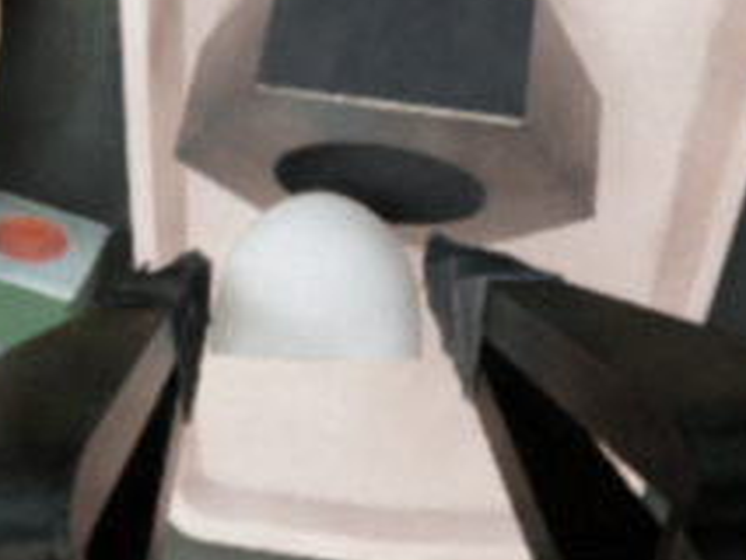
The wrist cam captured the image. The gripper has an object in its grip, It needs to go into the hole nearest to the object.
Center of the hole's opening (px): (377, 188)
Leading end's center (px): (319, 193)
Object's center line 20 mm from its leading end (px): (316, 300)
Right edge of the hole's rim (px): (485, 205)
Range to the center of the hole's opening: 15.3 cm
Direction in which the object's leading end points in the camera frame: [0.03, -0.98, 0.18]
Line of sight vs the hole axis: 69°
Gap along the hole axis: 4.1 mm
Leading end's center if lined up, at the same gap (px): (374, 208)
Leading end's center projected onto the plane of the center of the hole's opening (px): (323, 173)
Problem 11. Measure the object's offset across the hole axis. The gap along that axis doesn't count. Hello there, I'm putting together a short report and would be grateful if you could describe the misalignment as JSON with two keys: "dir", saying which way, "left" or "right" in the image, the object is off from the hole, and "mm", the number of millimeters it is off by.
{"dir": "left", "mm": 10.6}
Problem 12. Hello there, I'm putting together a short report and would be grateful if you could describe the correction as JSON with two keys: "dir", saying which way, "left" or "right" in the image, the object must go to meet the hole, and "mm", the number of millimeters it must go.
{"dir": "right", "mm": 10.6}
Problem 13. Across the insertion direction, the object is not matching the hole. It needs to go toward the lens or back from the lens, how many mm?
Back from the lens, 3.4 mm.
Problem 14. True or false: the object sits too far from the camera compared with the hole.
False
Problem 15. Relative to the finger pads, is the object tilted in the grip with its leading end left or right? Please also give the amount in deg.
5° right
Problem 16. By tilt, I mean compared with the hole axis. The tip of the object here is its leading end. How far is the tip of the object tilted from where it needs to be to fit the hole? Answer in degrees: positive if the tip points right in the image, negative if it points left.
-8°
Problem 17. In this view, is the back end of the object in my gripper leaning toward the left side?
No
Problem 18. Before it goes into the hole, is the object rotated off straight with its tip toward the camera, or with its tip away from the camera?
It's rotated with its tip toward the camera.
